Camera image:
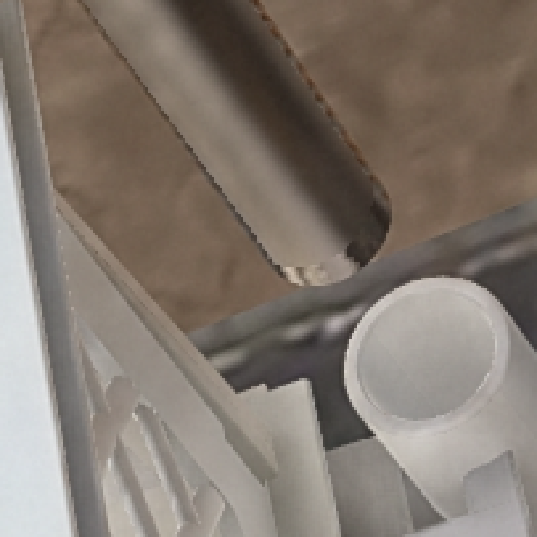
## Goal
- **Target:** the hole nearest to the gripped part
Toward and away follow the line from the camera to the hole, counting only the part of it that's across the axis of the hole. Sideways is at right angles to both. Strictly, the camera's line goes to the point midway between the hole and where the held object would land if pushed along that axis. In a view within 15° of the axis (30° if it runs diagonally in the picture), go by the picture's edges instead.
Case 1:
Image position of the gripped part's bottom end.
[325, 223]

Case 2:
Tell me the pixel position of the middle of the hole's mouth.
[426, 354]

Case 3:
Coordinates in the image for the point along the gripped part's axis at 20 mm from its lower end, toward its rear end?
[265, 139]

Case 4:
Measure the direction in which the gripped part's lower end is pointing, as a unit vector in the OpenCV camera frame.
[0.32, 0.45, 0.83]

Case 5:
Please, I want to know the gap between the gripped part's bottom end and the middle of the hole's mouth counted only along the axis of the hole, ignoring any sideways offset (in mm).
19.3

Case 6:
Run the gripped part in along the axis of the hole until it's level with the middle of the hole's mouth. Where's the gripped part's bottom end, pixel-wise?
[384, 301]

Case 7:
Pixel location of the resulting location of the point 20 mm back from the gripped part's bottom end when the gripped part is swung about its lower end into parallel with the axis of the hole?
[259, 138]

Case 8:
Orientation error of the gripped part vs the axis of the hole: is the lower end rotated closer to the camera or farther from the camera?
farther

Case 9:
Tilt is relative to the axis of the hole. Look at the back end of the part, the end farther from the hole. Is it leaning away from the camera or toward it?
Toward it

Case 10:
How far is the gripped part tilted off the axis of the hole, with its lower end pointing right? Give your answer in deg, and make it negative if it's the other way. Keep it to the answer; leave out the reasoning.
-1

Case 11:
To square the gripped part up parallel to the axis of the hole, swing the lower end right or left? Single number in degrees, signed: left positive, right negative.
-1

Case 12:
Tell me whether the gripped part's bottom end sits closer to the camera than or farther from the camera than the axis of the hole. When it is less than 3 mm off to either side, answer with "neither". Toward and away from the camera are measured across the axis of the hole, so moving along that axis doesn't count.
farther
